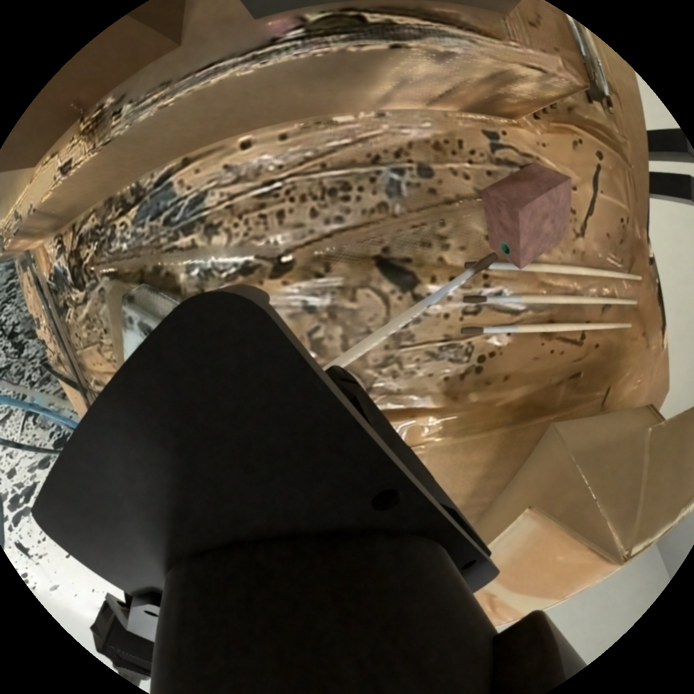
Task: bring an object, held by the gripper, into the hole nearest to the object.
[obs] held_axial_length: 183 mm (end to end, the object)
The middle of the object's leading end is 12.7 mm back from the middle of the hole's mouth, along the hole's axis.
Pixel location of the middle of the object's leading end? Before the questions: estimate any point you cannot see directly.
(495, 255)
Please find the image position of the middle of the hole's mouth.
(505, 248)
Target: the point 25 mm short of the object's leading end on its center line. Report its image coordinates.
(457, 281)
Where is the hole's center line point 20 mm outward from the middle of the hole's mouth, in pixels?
(478, 266)
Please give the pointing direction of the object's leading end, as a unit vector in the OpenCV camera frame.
[0.82, -0.56, -0.12]
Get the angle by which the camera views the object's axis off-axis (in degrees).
60.7°
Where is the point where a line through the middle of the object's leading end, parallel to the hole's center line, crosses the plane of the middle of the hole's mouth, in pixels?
(512, 244)
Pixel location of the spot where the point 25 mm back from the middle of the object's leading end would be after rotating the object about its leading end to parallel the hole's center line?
(457, 281)
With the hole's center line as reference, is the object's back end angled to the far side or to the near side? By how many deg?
near side, 0.4°
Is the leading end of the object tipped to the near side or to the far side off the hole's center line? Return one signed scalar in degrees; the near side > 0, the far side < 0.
-0.4
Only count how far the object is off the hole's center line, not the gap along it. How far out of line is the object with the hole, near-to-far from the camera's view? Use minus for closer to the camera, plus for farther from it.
-8.9 mm
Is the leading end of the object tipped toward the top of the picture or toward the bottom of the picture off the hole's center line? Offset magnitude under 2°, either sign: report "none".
none
